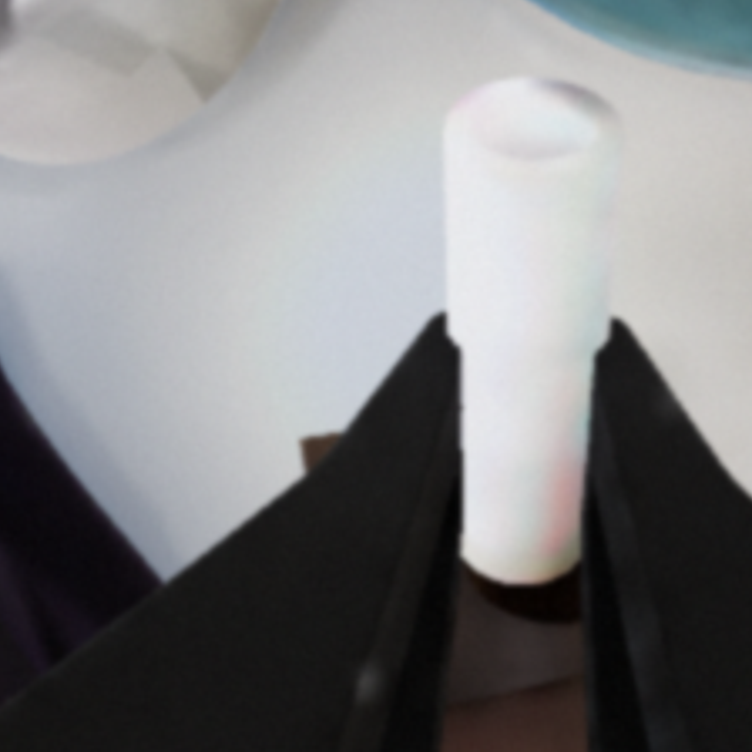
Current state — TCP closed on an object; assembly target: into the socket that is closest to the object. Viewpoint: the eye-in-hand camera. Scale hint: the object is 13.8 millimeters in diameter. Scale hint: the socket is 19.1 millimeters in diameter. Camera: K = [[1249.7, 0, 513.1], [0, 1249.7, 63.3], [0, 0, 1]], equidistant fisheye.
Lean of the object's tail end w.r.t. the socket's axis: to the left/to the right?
right

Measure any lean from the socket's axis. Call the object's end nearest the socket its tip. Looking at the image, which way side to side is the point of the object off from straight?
Left

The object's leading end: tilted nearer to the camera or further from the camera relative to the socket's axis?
further

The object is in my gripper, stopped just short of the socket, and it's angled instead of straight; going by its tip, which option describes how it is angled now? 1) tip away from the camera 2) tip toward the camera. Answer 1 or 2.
1

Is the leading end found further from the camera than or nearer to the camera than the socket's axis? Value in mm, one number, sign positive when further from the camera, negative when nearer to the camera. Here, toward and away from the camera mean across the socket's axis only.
0.3
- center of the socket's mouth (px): [557, 553]
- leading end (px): [522, 533]
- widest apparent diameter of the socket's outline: 187 px
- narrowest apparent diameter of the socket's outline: 134 px
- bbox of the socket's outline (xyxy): [464, 489, 650, 623]
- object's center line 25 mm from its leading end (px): [527, 358]
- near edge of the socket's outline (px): [558, 624]
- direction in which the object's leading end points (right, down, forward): [-0.02, 0.87, 0.50]
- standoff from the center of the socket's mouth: 2.8 mm
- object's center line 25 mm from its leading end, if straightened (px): [520, 342]
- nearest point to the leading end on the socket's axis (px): [558, 535]
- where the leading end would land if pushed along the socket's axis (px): [522, 551]
